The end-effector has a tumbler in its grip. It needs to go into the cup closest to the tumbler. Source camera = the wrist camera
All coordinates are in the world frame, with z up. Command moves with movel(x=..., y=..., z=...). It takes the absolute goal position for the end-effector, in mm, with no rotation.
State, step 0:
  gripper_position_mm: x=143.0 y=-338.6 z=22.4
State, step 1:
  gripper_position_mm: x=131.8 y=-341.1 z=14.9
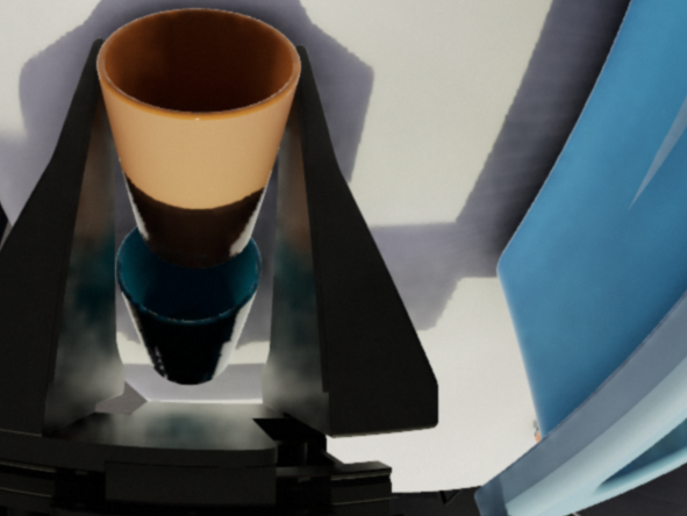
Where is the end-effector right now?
x=131.8 y=-341.1 z=14.9
